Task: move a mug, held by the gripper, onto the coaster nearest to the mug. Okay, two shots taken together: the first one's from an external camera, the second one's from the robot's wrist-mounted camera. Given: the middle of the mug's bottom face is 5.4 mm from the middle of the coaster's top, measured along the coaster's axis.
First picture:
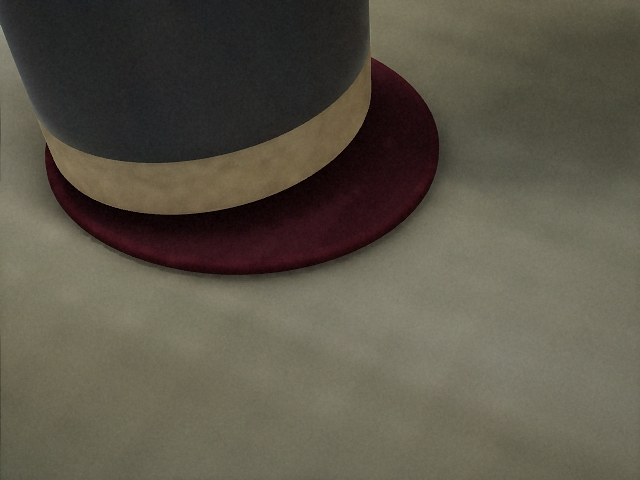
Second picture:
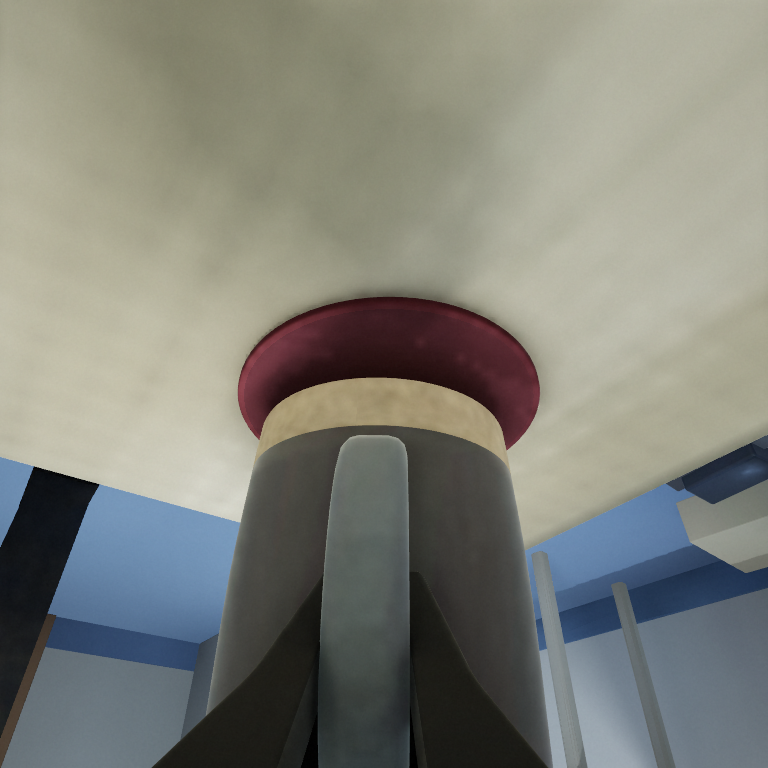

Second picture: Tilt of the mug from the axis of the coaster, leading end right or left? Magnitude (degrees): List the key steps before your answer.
Leading end at (383, 440)
50 mm back along its center line: (379, 610)
If it were straight, that would be at (382, 603)
The difference has a component of 2.6 px left
At about 3.84 px/mm, that's 2.6 / 3.84 = 0.7 mm
Its tail end leans asin(0.7 / 50) = 1° that way, so its leading end points right
Answer: 1° right
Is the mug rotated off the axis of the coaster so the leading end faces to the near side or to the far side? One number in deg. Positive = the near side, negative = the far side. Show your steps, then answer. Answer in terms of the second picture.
If it were straight, the mug would be seen about 56° from end-on
It's seen about 63° from end-on
Its tail end leans 63 - 56 = 7° to the far side, so its leading end points to the near side
Answer: 7
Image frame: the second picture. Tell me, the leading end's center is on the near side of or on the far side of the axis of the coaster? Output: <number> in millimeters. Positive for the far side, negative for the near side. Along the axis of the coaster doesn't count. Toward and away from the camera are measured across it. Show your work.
The second picture: leading end at (383, 440), coaster at (388, 412)
The first picture: leading end at (211, 113), coaster at (244, 135)
Let g be the gap along the axis, d the offset away from the second picture's camera, and s the offset to the right in the second picture
s ≈ -1.7 mm
In the second picture it looks 8.6 mm out along the axis: 0.8 g + 0.6 d = 8.6
In the first picture it looks -7.2 mm across the axis (right is positive): -1.0 d + 0.03 s = -7.2
Solving: g = 5.4 mm, d = 7.1 mm
Answer: 7.1
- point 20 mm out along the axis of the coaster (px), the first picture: (240, 62)
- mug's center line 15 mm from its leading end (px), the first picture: (199, 59)
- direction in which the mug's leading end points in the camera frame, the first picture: [0.13, 0.75, 0.64]
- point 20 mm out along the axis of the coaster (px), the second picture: (388, 468)
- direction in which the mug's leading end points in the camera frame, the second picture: [0.02, -0.84, 0.54]
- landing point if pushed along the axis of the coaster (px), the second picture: (383, 426)
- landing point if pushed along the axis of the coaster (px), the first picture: (212, 132)
